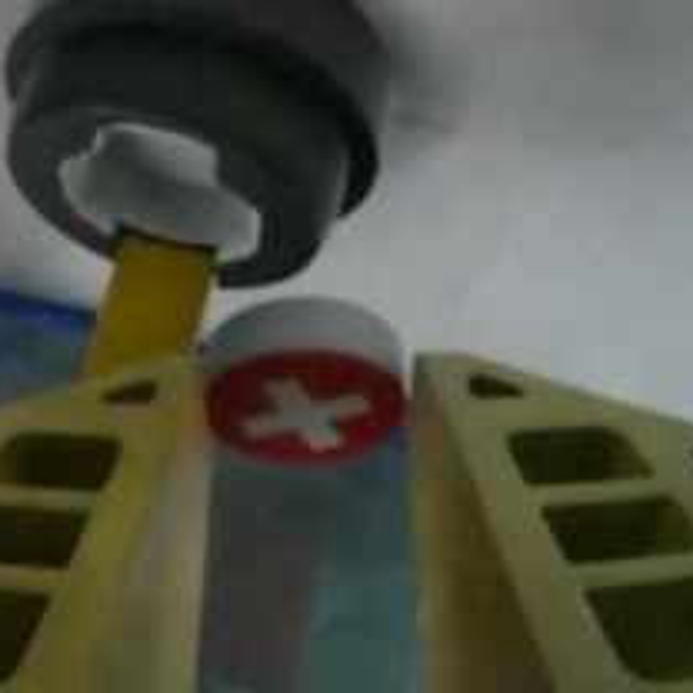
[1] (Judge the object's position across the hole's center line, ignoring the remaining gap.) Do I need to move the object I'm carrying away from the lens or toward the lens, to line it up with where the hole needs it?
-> I need to move it away from the lens.
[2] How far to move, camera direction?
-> 4.4 mm away from the camera.
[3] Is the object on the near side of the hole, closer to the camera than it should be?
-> Yes
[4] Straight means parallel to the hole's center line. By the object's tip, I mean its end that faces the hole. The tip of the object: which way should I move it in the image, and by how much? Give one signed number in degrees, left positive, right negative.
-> -9°
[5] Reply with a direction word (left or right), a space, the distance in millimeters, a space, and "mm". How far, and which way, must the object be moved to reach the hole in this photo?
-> left 21.6 mm
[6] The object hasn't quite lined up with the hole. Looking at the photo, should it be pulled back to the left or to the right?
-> It should be pulled back to the left.
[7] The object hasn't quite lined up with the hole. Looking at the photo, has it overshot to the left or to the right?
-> It has overshot to the right.
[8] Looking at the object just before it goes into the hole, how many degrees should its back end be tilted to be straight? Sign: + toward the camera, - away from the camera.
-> -17°
